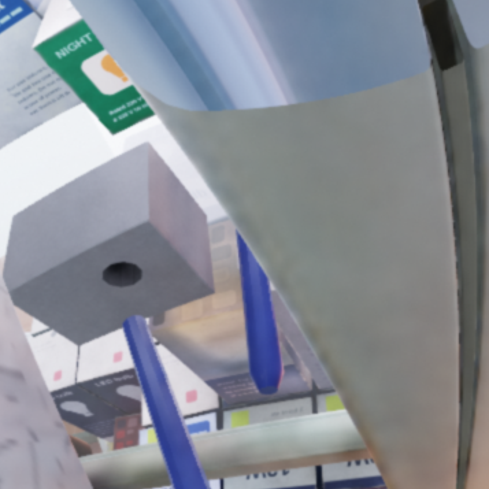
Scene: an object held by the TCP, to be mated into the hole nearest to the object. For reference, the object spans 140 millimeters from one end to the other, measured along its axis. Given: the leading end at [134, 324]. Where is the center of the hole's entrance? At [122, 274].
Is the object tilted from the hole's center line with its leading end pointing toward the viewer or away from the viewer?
away
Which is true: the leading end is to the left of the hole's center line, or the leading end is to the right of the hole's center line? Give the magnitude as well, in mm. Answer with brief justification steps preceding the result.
Leading end at [134, 324], hole at [122, 274]
Gap along the axis ≈ 21.7 mm
Pushed straight in, it lands at [133, 273]
Its miss has a component of 11.3 px to the right
Scale that way ≈ 2.94 px/mm
Offset = 11.3 / 2.94 = 3.8 mm
Answer: right, 3.8 mm
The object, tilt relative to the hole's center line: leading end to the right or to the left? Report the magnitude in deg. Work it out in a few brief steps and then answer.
Leading end at [134, 324]
50 mm back along its center line: [177, 449]
If it were straight, that would be at [138, 471]
The difference has a component of 38.0 px to the right
At about 3.62 px/mm, that's 38.0 / 3.62 = 10.5 mm
Its rear end leans asin(10.5 / 50) = 12° that way, so its leading end points to the left
Answer: left, 12 degrees
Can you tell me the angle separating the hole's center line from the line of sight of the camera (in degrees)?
50 degrees
